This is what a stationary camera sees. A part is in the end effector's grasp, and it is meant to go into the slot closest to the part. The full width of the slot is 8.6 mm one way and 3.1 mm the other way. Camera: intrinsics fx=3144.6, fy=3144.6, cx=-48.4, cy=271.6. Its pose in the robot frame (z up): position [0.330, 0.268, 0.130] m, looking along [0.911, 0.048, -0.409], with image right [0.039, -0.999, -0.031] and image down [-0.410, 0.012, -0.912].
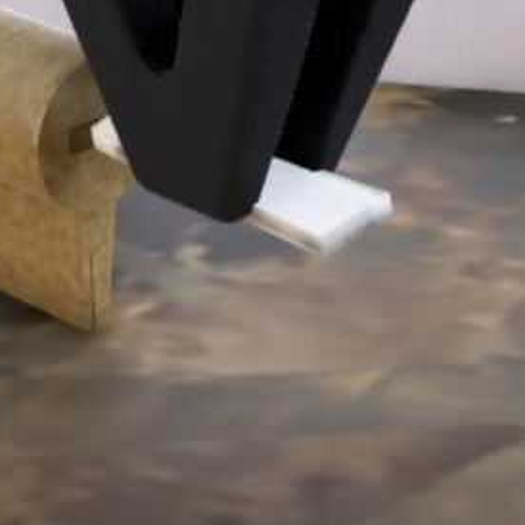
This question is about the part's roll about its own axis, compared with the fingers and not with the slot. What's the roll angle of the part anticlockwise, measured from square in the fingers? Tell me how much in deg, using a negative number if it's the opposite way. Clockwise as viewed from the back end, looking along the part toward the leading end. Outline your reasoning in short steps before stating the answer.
Across its leading end, its midline runs from [105, 112] to [109, 133]
Square in the fingers, that would run from [106, 112] to [107, 134]
So it's rolled about 11° anticlockwise
Answer: 11

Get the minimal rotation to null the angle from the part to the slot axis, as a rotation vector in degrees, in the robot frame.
[1, -1, 3]

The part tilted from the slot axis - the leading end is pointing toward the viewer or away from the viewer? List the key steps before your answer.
If it were straight, the part would be seen about 46° from end-on
It's seen about 42° from end-on
Its back end leans 46 - 42 = 4° toward the viewer, so its leading end points away from the viewer
Answer: away

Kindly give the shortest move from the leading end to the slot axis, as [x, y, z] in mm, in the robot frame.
[0.3, -0.4, -1.6]

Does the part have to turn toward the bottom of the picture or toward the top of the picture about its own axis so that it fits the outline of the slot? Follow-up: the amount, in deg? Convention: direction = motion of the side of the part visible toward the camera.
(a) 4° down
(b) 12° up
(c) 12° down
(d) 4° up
b

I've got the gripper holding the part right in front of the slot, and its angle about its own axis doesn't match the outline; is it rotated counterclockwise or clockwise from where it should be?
It's rotated 12° counterclockwise from where it should be.

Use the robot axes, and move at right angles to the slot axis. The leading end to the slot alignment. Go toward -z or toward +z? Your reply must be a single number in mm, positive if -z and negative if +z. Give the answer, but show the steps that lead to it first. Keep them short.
Move toward the bottom of the picture ≈ 1.1 mm, along [-0.34, 0.39, -0.86]
Move away from the viewer ≈ 1.3 mm, along [0.57, -0.64, -0.51]
z: 1.1 × -0.86 + 1.3 × -0.51 = -1.6 mm
Answer: 1.6

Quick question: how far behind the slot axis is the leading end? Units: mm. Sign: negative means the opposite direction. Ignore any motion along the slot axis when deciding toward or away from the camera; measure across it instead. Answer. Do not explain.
-1.3

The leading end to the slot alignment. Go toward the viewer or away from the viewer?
away

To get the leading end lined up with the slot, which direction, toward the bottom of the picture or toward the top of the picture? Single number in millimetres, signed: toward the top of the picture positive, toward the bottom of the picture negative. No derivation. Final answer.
-1.1
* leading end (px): [107, 123]
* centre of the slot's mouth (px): [99, 132]
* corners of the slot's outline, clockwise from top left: [68, 128], [130, 107], [130, 136], [68, 156]
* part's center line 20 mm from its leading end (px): [234, 175]
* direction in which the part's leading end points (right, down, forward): [-0.58, -0.29, 0.76]
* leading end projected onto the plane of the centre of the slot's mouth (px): [95, 118]
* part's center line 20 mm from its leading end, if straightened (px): [243, 177]
